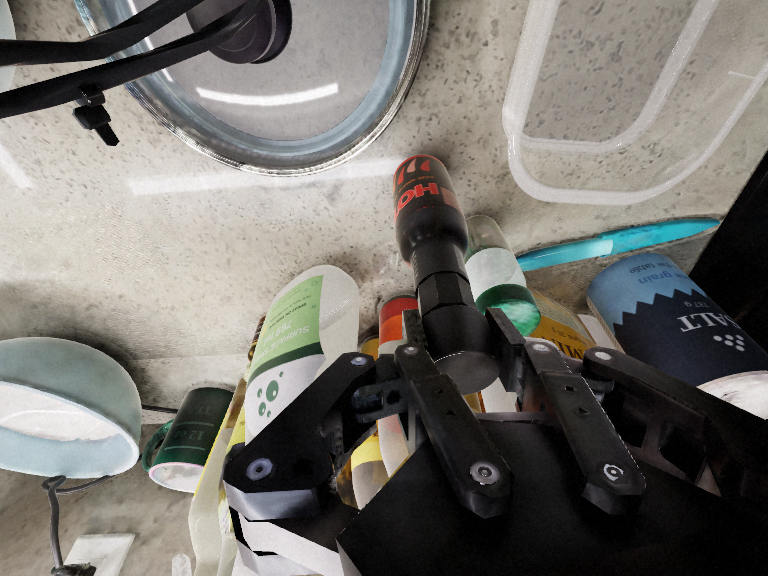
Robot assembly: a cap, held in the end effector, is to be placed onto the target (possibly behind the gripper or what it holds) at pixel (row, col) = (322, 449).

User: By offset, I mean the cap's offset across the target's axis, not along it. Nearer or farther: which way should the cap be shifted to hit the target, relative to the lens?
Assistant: Farther
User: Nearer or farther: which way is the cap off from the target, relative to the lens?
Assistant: Nearer
